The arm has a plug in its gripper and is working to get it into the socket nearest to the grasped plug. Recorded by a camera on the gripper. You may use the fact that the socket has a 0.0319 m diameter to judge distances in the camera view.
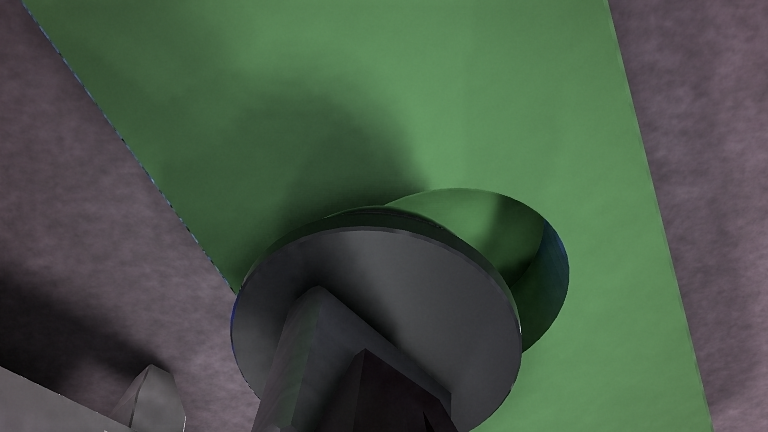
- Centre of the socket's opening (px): (444, 294)
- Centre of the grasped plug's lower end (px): (384, 282)
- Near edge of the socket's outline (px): (427, 190)
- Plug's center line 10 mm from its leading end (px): (375, 339)
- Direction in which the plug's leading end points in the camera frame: [0.09, -0.52, 0.85]
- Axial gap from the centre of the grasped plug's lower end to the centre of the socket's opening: 4.3 mm
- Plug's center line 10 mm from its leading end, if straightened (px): (392, 344)
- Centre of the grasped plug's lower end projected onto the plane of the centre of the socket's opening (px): (380, 259)

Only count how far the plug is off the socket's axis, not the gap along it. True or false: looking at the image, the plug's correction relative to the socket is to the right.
True

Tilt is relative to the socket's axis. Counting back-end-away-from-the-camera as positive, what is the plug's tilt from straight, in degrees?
-5.5 degrees

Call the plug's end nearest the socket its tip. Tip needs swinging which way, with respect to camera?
Toward the camera.

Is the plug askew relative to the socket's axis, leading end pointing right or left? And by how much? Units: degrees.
9.2° right

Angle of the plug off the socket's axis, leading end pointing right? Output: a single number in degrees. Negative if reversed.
9.2

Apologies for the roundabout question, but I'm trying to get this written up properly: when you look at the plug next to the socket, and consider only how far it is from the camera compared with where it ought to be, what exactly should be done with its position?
Move it farther from the camera

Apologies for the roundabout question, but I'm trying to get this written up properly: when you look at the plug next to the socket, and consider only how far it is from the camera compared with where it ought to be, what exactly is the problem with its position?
It's too close to the camera
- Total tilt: 10.7°
